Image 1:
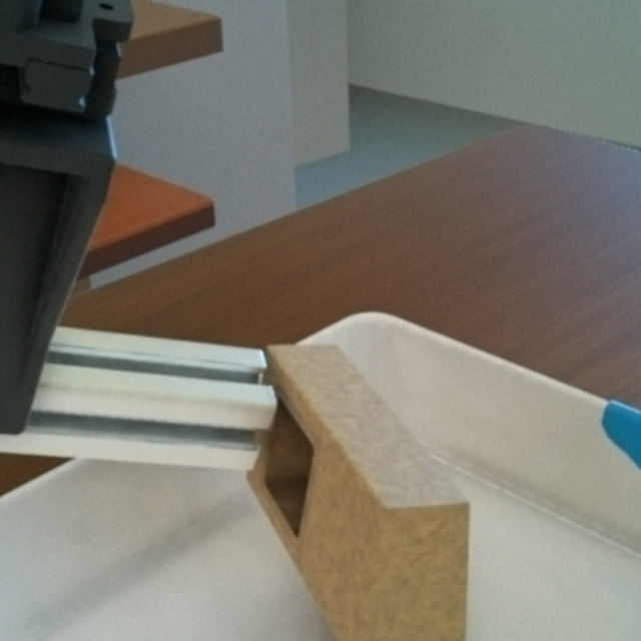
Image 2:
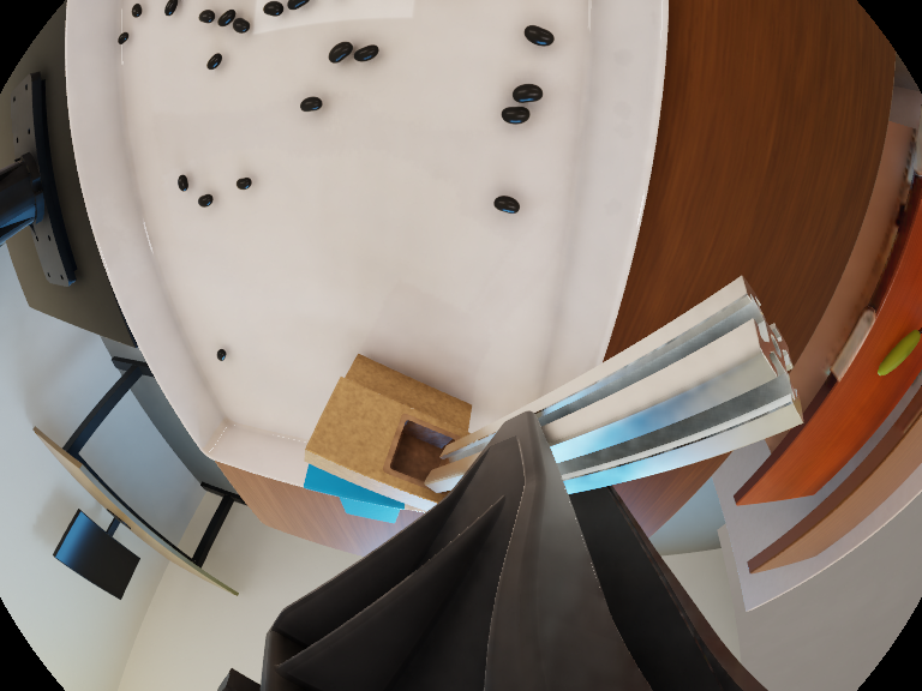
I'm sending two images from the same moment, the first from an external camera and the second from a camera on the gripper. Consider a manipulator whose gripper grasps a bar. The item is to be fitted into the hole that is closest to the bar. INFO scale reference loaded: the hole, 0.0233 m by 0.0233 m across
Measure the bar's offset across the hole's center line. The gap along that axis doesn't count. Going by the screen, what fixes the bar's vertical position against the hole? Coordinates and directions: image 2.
Bring it higher

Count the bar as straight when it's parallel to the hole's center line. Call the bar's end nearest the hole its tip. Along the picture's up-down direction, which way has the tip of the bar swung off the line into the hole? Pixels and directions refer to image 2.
Upward

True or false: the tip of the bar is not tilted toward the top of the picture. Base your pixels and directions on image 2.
False

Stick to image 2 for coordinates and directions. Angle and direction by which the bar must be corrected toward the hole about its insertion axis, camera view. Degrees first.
13° counterclockwise

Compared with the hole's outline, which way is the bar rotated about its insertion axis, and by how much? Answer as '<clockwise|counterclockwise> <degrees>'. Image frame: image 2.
clockwise 13

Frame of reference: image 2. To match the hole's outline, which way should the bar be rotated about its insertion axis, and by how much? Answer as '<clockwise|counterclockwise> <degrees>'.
counterclockwise 13

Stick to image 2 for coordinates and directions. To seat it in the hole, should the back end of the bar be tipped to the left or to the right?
left

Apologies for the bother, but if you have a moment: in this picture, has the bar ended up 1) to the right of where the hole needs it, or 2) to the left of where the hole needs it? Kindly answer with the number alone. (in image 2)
1
